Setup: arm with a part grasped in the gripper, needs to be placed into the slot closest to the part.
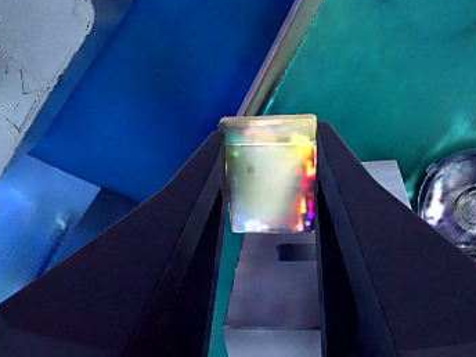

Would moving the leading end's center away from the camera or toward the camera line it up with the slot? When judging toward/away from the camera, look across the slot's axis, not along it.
away
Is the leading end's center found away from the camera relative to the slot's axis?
no
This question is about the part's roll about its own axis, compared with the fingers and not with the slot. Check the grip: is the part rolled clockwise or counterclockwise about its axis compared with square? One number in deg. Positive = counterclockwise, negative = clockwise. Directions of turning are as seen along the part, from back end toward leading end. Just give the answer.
-4
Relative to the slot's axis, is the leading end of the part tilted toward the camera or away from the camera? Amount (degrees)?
toward, 3°
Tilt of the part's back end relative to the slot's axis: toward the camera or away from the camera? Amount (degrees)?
away, 3°
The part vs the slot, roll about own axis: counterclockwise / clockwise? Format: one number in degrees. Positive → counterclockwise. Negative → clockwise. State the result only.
0
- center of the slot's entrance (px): (322, 251)
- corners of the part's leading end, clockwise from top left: (234, 224), (319, 223), (319, 233), (231, 233)
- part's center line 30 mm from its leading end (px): (268, 130)
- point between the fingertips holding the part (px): (270, 144)
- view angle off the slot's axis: 48°
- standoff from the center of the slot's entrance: 11.6 mm
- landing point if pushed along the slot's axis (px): (278, 259)
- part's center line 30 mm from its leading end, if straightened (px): (267, 133)
